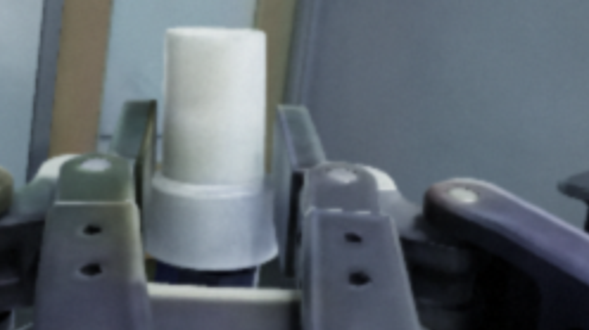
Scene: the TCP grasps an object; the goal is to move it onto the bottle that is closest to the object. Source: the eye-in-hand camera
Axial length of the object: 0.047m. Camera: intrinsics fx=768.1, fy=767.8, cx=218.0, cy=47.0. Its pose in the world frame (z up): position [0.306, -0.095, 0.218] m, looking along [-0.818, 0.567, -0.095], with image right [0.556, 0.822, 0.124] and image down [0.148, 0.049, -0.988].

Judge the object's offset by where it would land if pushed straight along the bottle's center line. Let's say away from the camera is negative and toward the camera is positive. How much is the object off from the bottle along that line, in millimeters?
+4.2 mm

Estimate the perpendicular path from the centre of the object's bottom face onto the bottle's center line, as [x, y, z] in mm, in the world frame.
[-3.4, 2.3, 0.0]

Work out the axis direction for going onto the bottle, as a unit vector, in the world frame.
[0.00, 0.00, -1.00]

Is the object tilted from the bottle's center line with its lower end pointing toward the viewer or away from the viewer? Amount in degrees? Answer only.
1° toward

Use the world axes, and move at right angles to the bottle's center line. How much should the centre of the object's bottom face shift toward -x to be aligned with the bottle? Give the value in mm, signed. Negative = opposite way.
3.4

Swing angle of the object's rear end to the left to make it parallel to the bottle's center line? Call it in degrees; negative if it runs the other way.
-6

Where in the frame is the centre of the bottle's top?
(209, 257)

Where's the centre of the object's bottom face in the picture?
(211, 247)

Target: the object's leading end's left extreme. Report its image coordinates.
(145, 245)

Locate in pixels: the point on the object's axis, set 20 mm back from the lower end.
(213, 156)

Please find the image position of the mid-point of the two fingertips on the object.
(214, 143)

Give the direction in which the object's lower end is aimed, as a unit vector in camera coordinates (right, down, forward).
[-0.02, 1.00, 0.07]

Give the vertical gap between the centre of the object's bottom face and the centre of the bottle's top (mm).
3.9

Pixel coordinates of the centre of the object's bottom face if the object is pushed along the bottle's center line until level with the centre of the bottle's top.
(209, 264)

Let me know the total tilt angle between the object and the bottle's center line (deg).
6
